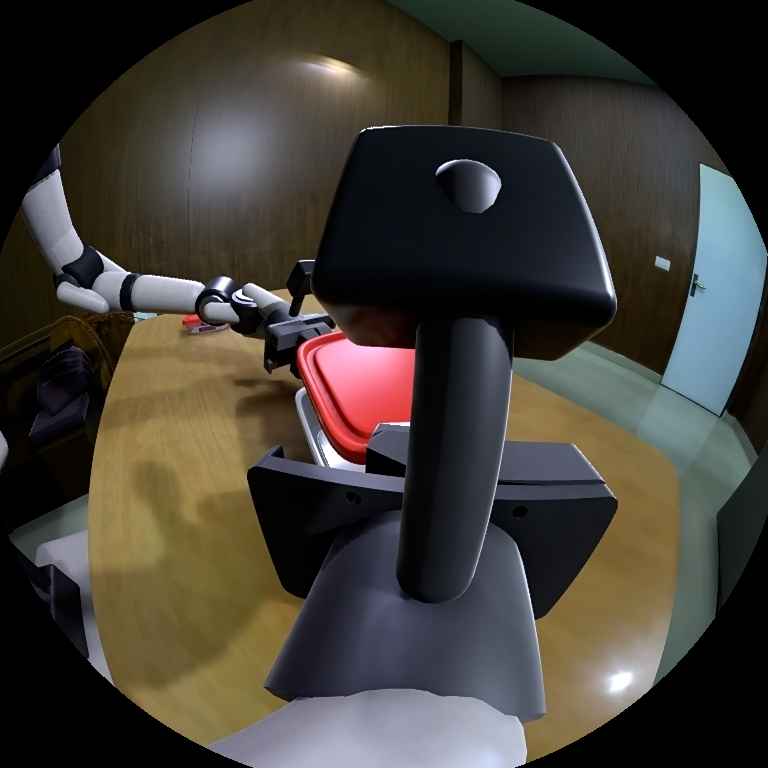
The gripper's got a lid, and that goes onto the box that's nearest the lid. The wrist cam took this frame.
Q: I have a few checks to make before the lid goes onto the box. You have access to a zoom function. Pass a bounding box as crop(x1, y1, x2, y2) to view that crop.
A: crop(190, 260, 510, 580)
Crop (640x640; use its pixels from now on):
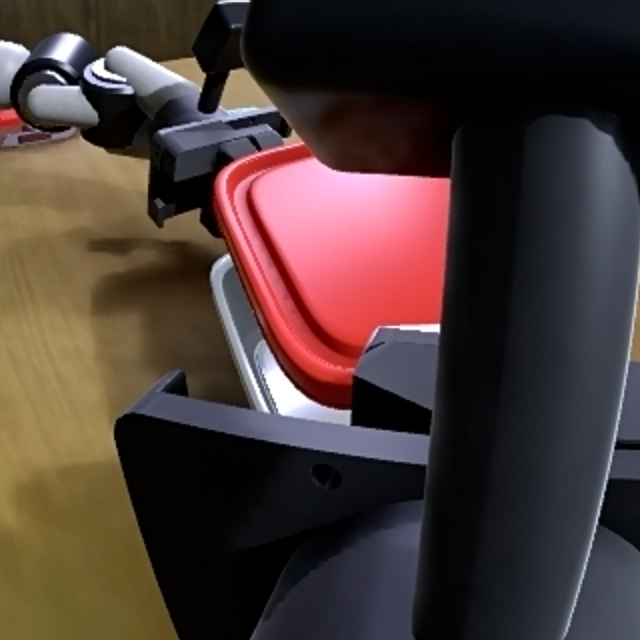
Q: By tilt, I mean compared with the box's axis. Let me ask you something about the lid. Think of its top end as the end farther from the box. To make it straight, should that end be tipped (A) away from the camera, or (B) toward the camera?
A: A
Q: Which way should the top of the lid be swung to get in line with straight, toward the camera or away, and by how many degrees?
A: Away from the camera, 9°
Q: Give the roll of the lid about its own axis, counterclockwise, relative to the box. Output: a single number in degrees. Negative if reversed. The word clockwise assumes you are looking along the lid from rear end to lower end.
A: +1
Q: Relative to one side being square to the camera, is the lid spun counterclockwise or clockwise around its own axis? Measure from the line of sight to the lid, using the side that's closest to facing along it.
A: counterclockwise
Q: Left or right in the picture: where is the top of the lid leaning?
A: Left
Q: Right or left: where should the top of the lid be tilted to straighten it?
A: right
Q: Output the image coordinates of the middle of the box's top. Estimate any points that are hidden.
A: (361, 312)
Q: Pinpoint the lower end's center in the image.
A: (383, 231)
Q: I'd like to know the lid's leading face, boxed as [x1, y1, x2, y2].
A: [200, 126, 627, 438]
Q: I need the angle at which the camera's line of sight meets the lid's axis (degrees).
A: 54°
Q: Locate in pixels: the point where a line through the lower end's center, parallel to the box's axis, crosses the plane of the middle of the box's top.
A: (377, 312)
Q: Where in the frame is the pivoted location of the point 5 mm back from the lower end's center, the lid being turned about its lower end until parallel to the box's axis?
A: (383, 220)
